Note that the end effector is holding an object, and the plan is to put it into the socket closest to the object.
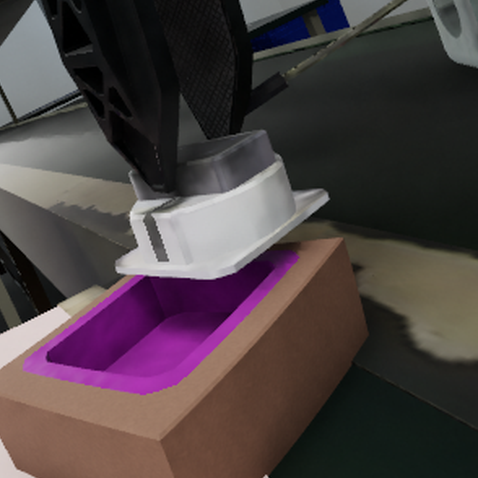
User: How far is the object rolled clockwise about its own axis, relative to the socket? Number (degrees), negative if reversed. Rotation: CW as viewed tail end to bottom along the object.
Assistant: 6

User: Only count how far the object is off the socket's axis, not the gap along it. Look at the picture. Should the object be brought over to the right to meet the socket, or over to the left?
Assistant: left

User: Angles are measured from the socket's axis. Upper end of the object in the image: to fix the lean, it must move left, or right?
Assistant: left

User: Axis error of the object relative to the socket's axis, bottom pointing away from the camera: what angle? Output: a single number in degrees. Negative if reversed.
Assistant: -1

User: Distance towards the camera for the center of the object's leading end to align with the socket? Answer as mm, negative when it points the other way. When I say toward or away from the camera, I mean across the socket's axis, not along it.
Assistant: 16

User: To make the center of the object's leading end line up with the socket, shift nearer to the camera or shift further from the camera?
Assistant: Nearer
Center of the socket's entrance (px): (159, 312)
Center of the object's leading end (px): (224, 239)
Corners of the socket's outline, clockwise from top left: (35, 360), (156, 266), (284, 258), (161, 381)
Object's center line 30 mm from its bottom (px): (189, 137)
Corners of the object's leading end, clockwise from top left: (108, 277), (221, 206), (338, 198), (226, 286)
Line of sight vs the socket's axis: 68°
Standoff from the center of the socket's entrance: 6 mm
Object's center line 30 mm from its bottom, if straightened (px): (184, 139)
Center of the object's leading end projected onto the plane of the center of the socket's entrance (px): (231, 259)
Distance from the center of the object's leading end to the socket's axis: 29 mm
